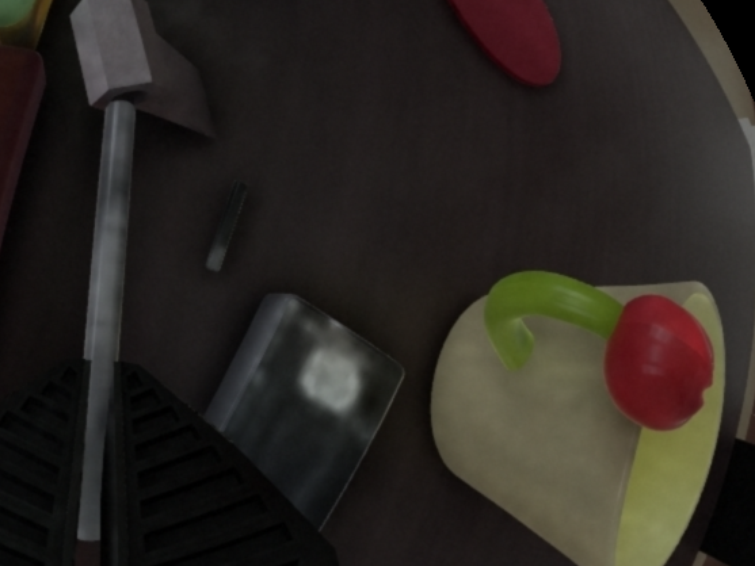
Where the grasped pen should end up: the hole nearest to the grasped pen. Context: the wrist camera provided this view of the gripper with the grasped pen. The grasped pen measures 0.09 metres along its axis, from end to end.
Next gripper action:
Swing the grasped pen's tail end 13.4° to the right and 15.0° further from the camera, pivoting on its leading end. Move the grasped pen 3 mm to the right. Then guide it straight in.

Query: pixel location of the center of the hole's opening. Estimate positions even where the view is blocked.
(130, 98)

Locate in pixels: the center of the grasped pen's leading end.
(120, 106)

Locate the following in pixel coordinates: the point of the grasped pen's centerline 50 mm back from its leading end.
(103, 330)

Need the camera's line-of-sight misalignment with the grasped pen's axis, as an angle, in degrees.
55.7°

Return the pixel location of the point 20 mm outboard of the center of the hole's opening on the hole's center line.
(149, 182)

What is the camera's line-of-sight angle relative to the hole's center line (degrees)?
68.6°

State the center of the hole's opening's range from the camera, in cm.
11.2 cm

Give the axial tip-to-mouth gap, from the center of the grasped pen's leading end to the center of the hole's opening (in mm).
2 mm

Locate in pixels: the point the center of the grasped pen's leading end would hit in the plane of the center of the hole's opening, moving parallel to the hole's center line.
(119, 99)
